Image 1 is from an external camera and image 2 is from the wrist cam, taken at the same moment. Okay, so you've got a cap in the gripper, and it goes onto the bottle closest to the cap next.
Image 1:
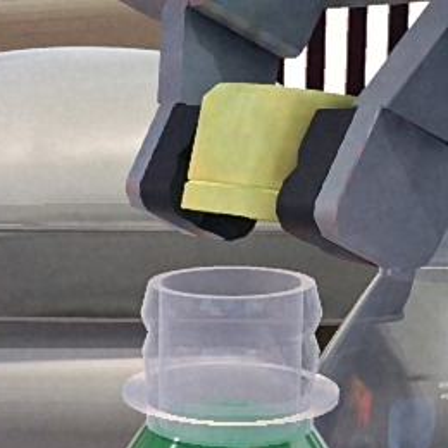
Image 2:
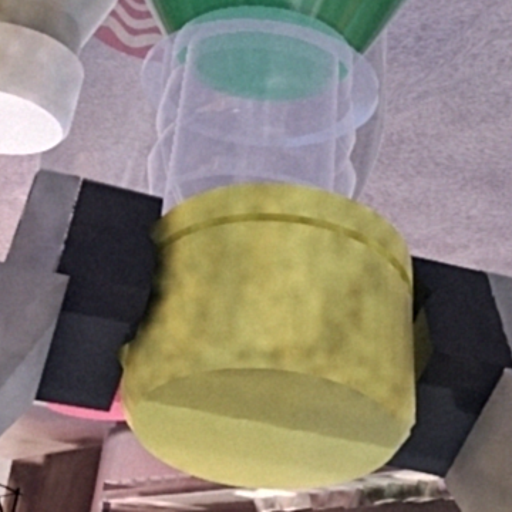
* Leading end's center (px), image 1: (283, 222)
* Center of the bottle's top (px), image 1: (230, 281)
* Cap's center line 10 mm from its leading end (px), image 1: (295, 158)
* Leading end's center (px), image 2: (278, 265)
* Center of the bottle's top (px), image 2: (248, 210)
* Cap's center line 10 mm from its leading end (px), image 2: (272, 346)
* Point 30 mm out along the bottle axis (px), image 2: (221, 473)
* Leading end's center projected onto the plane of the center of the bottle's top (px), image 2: (283, 193)
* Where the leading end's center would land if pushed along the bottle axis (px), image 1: (281, 279)
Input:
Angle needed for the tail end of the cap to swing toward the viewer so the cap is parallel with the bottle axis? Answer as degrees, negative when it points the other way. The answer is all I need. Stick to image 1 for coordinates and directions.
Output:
10
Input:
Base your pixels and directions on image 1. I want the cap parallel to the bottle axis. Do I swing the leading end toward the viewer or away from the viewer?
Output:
Away
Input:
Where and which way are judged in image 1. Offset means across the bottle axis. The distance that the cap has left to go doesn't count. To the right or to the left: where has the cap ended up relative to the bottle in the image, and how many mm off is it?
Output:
To the right, 7.6 mm
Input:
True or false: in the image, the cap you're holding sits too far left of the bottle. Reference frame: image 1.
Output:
False
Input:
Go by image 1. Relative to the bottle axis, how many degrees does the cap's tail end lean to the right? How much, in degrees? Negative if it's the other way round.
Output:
9
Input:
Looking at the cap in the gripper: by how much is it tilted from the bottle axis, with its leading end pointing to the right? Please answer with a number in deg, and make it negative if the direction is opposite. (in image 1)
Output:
-9
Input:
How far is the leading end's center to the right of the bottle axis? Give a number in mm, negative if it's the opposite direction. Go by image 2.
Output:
4.3
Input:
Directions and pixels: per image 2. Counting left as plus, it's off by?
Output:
-4.3 mm
